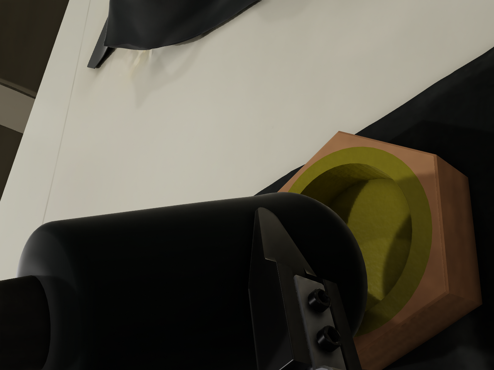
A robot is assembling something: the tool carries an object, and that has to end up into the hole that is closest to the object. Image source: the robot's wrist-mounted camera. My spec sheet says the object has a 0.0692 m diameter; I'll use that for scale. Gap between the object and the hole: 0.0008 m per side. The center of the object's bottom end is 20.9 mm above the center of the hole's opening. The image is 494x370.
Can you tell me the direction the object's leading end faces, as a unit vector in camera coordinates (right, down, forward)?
[0.72, 0.03, 0.70]
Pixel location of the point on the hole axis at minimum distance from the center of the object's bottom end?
[308, 226]
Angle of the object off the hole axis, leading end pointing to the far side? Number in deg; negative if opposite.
6.2
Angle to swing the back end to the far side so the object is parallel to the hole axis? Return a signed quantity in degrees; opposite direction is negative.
6.2
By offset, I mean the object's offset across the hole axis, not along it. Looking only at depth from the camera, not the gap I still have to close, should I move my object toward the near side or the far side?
Toward the far side.
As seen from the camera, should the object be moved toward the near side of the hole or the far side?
far
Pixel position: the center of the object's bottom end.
[299, 276]
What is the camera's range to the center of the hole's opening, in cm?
20.9 cm
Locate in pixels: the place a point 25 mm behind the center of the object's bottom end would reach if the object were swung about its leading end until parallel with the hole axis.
[256, 264]
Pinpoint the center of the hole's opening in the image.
[338, 237]
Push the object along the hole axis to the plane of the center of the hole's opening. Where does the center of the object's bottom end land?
[330, 284]
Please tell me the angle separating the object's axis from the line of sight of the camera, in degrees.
39.9
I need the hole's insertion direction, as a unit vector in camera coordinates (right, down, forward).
[0.73, 0.30, 0.62]
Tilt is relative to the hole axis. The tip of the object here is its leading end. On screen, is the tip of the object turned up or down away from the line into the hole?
up
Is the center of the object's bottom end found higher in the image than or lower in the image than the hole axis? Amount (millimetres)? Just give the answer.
21 mm lower
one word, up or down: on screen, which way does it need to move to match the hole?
up
